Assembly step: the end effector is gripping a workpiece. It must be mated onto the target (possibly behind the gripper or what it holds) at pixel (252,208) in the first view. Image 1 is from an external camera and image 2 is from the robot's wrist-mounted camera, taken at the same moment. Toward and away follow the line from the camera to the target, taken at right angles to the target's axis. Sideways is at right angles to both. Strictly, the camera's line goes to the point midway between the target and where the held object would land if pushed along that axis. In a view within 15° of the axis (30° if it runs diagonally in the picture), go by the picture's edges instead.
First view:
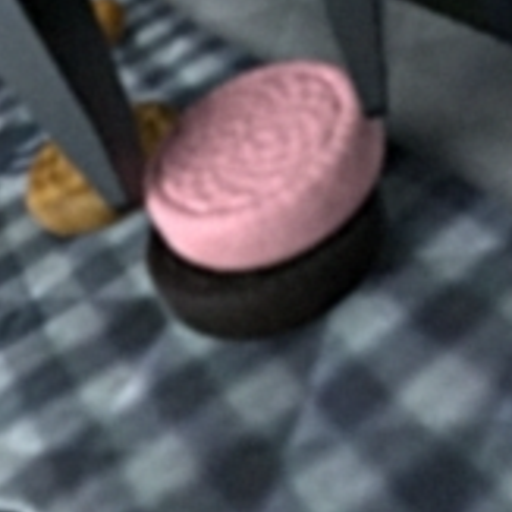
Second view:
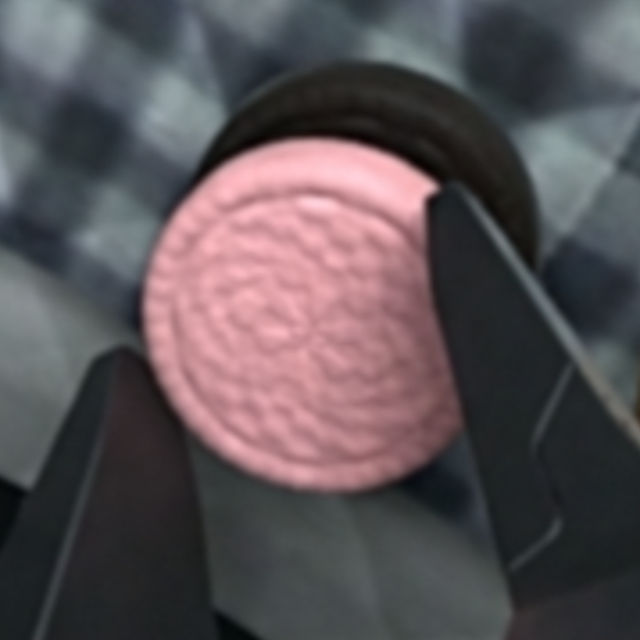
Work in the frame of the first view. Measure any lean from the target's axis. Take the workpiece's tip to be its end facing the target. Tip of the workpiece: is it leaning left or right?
Right.
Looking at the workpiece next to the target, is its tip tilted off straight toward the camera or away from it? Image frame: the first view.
Its tip is tilted off away from the camera.
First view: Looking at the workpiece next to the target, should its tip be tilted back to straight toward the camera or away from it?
Its tip should be tilted back toward the camera.
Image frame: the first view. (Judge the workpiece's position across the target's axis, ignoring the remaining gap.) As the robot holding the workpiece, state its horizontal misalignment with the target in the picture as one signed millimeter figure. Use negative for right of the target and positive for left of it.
-5.1 mm
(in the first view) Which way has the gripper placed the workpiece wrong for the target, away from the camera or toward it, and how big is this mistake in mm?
Away from the camera, 1.7 mm.
